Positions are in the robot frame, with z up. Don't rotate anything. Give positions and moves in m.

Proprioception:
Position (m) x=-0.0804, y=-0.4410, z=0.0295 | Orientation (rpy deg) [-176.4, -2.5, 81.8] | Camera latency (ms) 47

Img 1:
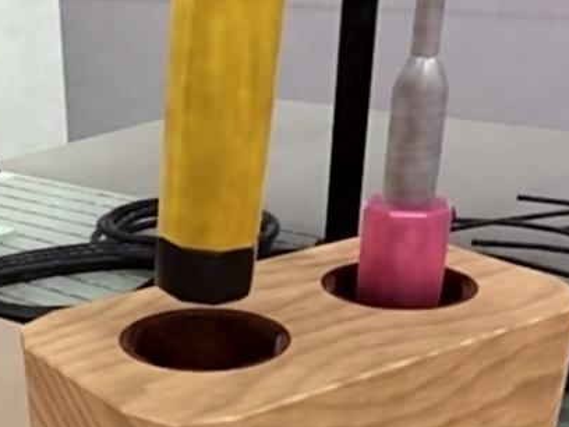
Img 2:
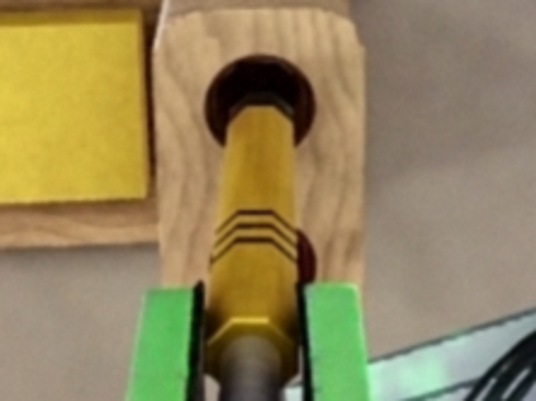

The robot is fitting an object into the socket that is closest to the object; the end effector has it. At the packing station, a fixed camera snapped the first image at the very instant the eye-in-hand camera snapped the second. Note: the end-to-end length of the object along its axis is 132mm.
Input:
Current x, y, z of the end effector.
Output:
x=-0.0804, y=-0.4410, z=0.0295
